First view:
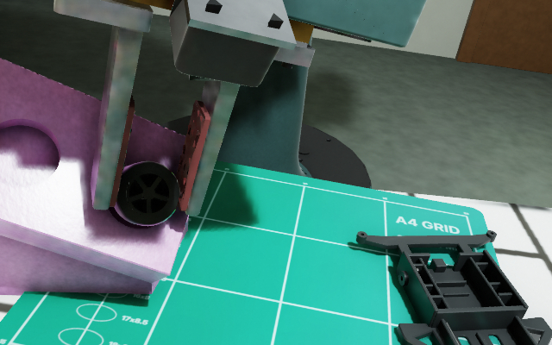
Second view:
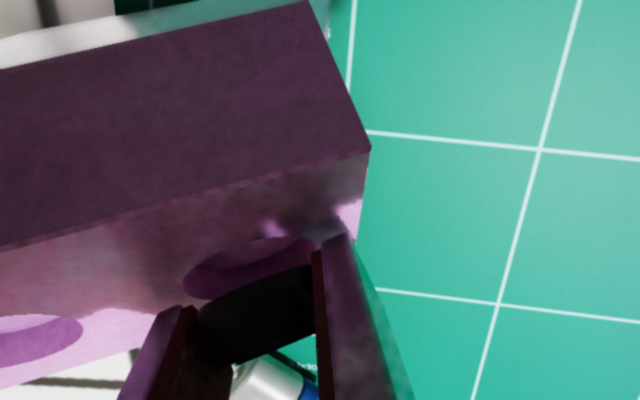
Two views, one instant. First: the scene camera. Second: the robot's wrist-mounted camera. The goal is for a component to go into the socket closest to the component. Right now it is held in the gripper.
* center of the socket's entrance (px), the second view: (252, 270)
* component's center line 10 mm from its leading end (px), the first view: (148, 193)
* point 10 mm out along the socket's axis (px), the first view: (145, 189)
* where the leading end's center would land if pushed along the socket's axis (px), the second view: (253, 269)
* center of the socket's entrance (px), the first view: (140, 196)
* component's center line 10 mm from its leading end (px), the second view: (277, 339)
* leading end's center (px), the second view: (258, 287)
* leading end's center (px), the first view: (142, 193)
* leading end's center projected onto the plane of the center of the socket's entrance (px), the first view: (140, 195)
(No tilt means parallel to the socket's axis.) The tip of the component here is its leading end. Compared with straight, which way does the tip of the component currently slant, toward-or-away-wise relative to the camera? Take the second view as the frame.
Toward the camera
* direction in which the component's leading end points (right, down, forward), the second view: [-0.37, -0.90, 0.21]
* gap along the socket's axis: 4 mm
